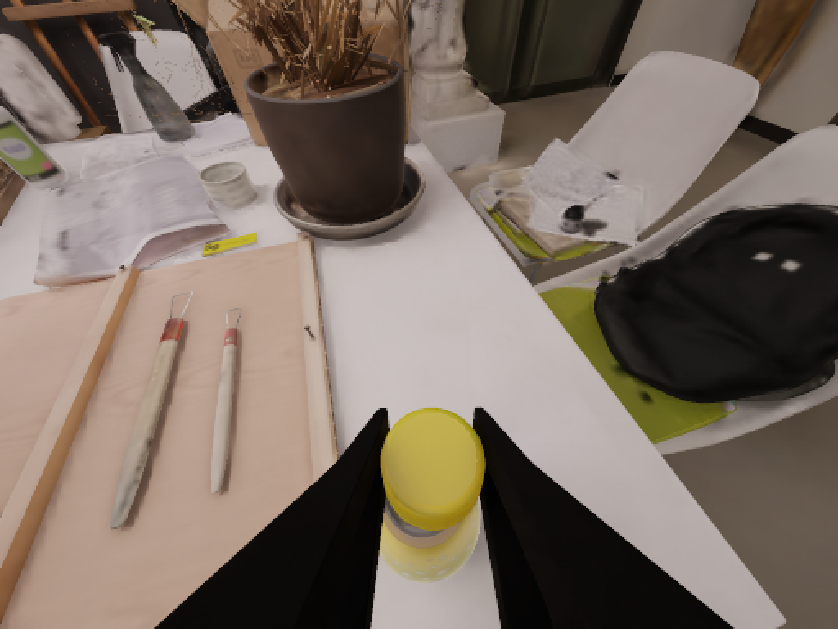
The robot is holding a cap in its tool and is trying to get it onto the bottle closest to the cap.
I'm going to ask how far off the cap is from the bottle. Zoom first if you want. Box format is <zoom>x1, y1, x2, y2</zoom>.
<zoom>340, 410, 530, 600</zoom>
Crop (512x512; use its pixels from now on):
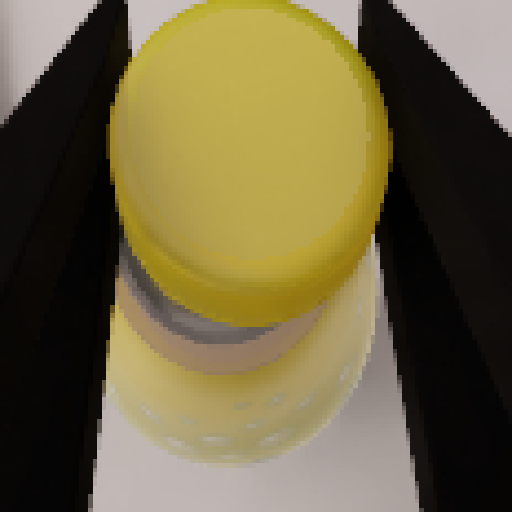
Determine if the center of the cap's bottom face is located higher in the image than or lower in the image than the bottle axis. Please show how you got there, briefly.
Bottom at (247, 170), bottle at (219, 206)
Gap along the axis ≈ 3.2 mm
Pushed straight on, it lands at (246, 175)
Its miss has a component of 30.9 px up in the image
Scale that way ≈ 9.22 px/mm
Offset = 30.9 / 9.22 = 3.4 mm
Answer: higher
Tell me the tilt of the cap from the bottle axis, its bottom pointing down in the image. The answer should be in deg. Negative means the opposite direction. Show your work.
Bottom at (247, 170)
10 mm back along its center line: (248, 144)
If it were straight, that would be at (248, 153)
The difference has a component of 8.5 px up in the image
At about 9.88 px/mm, that's 8.5 / 9.88 = 0.9 mm
Its back end leans asin(0.9 / 10) = 5° that way, so its bottom points down in the image
Answer: 5
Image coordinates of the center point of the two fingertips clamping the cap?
(243, 31)
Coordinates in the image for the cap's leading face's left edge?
(118, 170)
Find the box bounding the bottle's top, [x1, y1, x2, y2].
[113, 95, 324, 336]
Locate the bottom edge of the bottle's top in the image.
(219, 338)
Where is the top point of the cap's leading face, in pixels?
(244, 42)
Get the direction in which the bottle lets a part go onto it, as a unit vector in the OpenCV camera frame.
[0.02, 0.61, 0.79]
